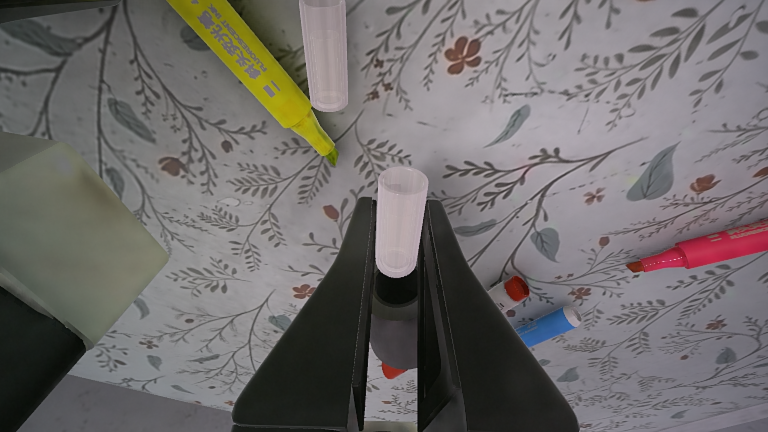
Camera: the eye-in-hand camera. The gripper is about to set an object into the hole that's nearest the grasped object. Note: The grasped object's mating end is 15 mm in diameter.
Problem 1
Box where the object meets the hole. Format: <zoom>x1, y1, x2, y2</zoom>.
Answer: <zoom>270, 150, 470, 350</zoom>
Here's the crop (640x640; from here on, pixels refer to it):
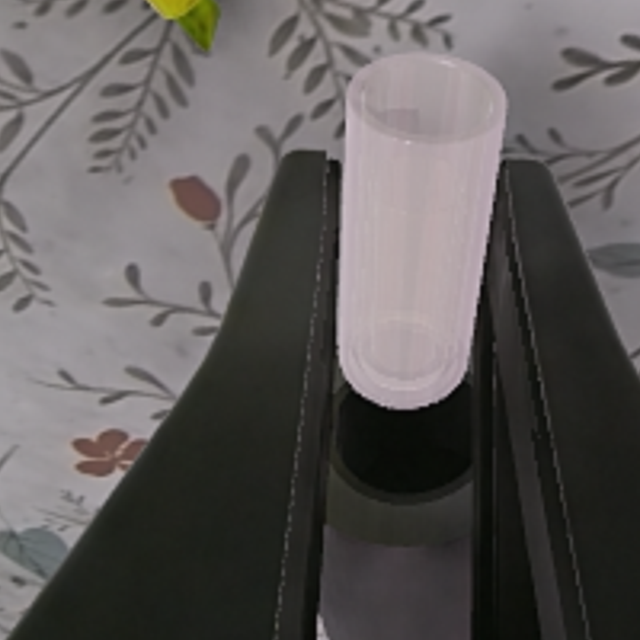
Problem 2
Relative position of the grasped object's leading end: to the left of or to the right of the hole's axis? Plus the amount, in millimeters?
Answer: 0 mm
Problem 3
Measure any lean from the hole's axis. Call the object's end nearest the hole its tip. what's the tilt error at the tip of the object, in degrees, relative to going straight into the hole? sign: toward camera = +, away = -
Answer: +4°
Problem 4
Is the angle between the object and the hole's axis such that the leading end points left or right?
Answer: left
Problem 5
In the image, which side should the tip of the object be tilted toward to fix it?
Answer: Right
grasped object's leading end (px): [402, 360]
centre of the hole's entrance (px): [410, 426]
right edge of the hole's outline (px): [488, 415]
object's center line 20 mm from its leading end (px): [414, 227]
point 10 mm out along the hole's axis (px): [402, 375]
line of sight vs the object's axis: 43 degrees
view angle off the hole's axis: 36 degrees
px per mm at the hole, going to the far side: 6.9
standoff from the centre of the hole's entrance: 13 mm
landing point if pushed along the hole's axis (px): [411, 424]
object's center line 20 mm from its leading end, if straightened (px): [385, 237]
